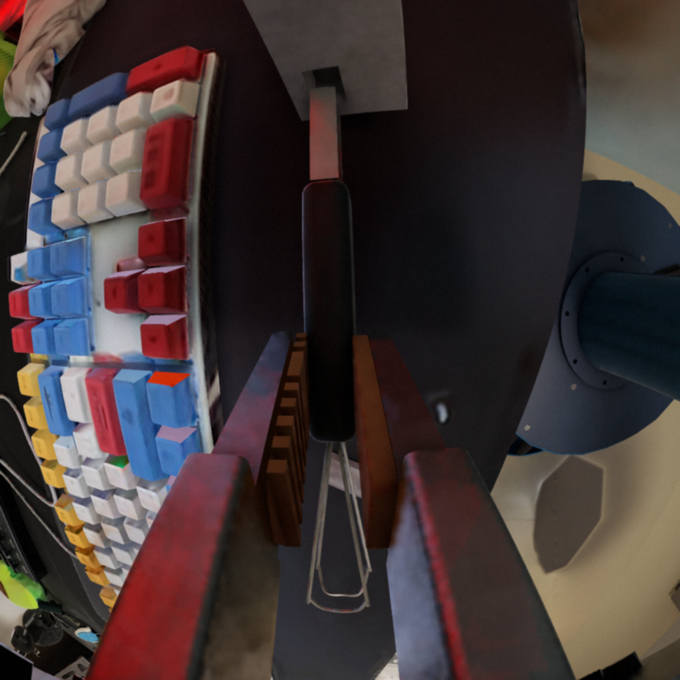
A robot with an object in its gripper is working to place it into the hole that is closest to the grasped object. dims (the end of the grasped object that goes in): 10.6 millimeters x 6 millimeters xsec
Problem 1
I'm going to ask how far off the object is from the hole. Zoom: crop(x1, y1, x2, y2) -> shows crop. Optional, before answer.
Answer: crop(210, 0, 440, 230)
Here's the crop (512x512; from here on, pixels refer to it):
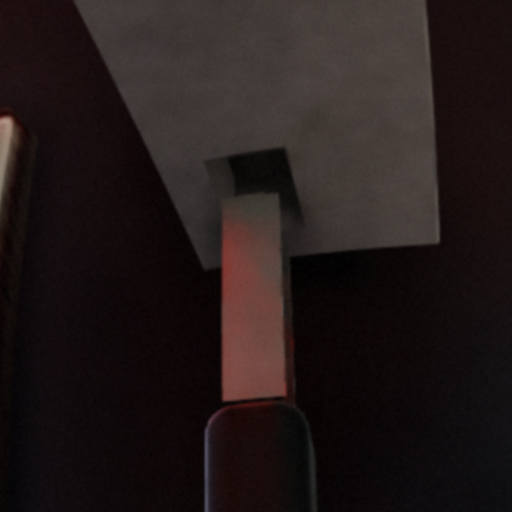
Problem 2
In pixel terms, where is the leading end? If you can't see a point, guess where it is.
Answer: (257, 220)
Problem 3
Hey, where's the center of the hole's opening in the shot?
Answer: (257, 194)
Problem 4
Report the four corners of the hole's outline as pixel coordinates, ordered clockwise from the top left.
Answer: (202, 160), (284, 146), (306, 227), (233, 237)
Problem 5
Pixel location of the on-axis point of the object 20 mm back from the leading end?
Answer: (260, 365)
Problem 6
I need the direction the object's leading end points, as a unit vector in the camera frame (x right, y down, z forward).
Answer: [-0.03, -1.00, -0.03]
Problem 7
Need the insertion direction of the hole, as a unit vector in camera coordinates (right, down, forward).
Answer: [-0.02, -1.00, 0.09]
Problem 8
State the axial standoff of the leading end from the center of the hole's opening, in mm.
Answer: 2
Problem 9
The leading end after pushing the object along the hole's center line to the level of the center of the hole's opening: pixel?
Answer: (257, 207)
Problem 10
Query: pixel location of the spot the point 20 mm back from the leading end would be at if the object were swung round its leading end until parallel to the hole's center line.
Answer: (256, 354)
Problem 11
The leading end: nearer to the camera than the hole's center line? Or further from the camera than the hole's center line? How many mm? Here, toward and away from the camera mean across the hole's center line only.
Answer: 2 mm further
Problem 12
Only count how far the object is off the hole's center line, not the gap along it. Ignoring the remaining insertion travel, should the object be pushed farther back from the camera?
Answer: No.
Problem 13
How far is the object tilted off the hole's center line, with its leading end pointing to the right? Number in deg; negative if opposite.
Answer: -1
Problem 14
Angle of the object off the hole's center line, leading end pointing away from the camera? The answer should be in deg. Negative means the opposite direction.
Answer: -6
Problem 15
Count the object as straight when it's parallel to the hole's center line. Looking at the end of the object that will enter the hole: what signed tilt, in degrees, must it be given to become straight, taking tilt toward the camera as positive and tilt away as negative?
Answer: -6°
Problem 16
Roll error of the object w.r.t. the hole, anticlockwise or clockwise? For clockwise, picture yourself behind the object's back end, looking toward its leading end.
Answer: Clockwise
